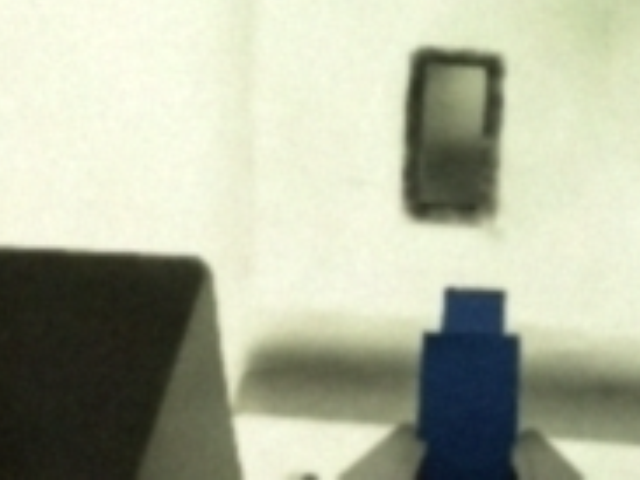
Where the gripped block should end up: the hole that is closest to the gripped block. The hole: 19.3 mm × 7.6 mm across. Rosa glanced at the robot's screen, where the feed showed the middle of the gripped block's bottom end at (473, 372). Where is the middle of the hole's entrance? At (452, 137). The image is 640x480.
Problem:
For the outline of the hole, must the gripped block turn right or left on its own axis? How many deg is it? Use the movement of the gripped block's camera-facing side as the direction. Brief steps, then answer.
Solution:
Across its leading end, its midline runs from (443, 371) to (504, 373)
Matched to the hole, that would run from (443, 369) to (504, 374)
So it's rolled about 3° left
=> right, 3 degrees
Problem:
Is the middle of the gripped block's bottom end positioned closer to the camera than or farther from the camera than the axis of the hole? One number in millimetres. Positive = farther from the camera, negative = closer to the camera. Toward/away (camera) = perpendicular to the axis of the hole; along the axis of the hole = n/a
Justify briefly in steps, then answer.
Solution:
Leading end at (473, 372), hole at (452, 137)
Gap along the axis ≈ 29.7 mm
Pushed straight in, it lands at (484, 209)
Its miss has a component of 68.7 px farther from the camera
Scale that way ≈ 7.34 px/mm
Offset = 68.7 / 7.34 = 9.4 mm
=> 9.4
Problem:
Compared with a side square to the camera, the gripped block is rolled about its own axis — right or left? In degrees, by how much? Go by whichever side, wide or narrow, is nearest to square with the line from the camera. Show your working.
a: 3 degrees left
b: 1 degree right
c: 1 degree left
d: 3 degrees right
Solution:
Across its leading end, its midline runs from (443, 371) to (504, 373)
Square to the camera, that would run from (443, 369) to (504, 374)
So it's rolled about 3° left
=> a
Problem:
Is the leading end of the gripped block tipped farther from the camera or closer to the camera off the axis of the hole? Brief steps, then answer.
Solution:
If it were straight, the gripped block would be seen about 38° from end-on
It's seen about 31° from end-on
Its tail end leans 38 - 31 = 7° closer to the camera, so its leading end points farther from the camera
=> farther
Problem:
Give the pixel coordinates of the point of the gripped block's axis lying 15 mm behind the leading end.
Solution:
(468, 461)
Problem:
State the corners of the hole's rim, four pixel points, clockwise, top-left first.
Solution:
(425, 63), (487, 67), (478, 210), (417, 206)
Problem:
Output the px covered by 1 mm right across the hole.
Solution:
8.1
